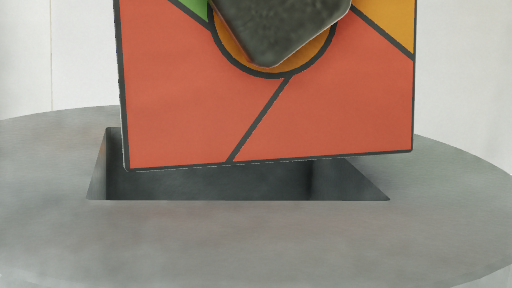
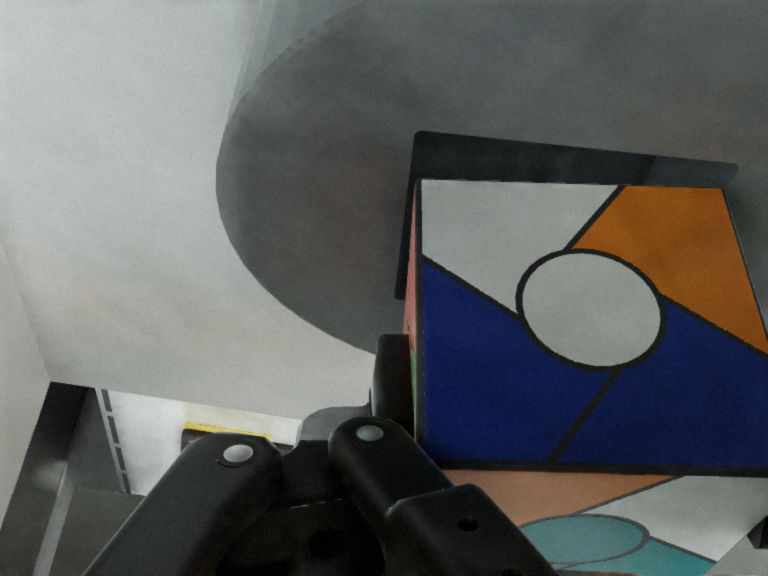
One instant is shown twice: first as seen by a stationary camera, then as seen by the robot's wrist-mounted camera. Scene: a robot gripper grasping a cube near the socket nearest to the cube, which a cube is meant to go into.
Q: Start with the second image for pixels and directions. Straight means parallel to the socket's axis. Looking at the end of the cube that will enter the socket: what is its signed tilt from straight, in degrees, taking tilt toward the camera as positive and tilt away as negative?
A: -3°

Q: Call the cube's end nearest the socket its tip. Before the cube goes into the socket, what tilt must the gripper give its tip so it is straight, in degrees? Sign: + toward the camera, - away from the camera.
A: +3°

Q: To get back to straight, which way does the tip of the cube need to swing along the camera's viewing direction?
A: Toward the camera

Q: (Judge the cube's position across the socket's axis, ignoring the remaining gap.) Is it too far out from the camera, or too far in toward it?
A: Too far out from the camera, 5.2 mm.

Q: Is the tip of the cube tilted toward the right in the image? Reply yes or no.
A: no

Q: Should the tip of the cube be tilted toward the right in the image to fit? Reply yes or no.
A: yes

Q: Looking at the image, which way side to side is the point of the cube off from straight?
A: Left

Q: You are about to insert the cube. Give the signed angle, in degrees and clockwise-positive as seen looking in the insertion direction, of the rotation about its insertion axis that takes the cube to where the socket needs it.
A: +2°

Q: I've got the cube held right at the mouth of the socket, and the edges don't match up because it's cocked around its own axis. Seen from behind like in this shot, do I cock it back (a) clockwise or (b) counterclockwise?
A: a
